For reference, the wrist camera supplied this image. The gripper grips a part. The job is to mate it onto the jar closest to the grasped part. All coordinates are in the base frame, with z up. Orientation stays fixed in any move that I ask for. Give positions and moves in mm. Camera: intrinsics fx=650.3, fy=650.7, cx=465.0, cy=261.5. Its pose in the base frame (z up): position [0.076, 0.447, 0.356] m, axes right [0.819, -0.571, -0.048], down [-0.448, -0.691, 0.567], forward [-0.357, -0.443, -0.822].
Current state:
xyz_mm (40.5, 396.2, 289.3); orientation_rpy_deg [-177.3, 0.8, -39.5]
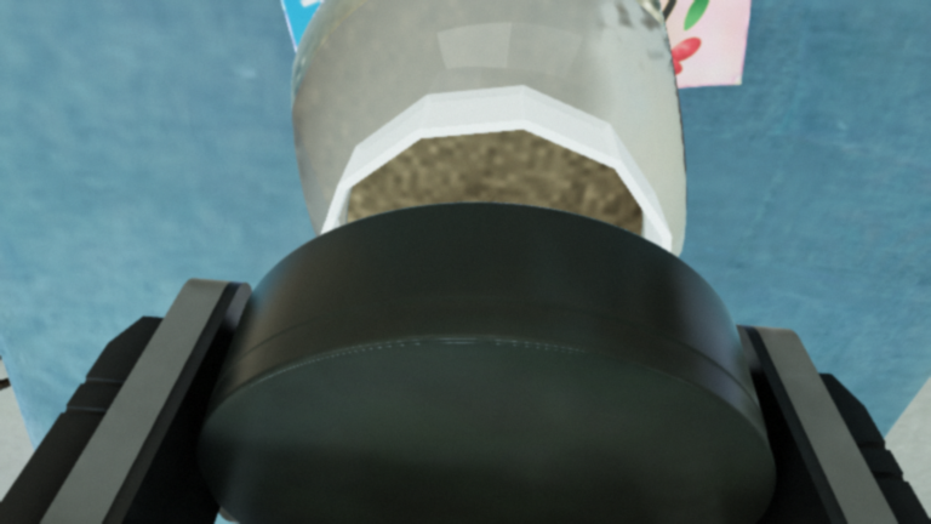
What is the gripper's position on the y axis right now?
396.2

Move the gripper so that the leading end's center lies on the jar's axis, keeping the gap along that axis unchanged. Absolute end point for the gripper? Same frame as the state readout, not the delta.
(40.6, 395.6, 289.3)

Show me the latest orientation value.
[-177.3, 0.8, -39.5]
